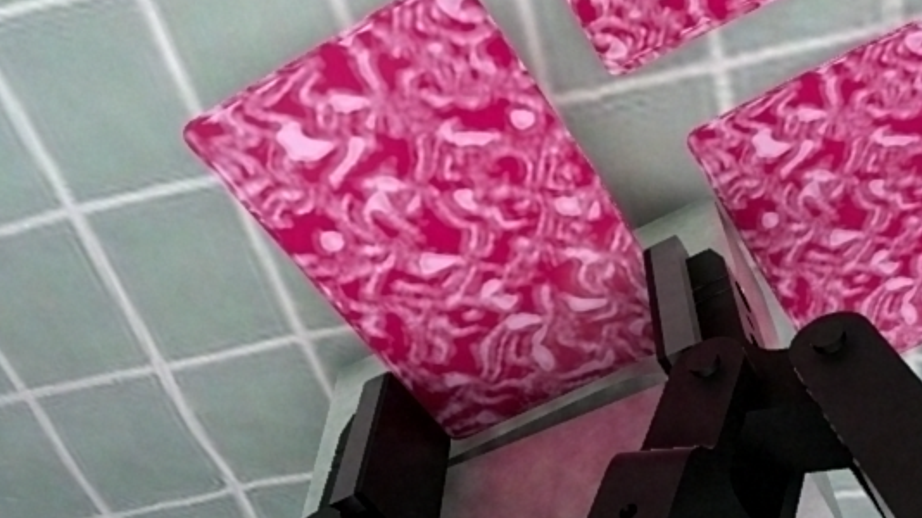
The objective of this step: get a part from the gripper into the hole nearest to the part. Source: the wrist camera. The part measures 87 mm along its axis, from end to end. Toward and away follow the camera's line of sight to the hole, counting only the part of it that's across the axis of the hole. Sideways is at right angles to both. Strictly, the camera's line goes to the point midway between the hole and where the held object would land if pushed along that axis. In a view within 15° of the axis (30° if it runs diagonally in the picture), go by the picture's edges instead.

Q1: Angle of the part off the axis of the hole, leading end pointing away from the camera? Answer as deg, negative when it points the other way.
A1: 2.4
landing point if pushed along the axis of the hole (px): (573, 392)
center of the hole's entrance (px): (528, 427)
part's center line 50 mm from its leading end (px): (439, 216)
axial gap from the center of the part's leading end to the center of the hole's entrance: 0.3 mm
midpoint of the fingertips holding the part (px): (540, 351)
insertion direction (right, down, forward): [0.48, 0.73, 0.49]
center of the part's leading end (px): (573, 391)
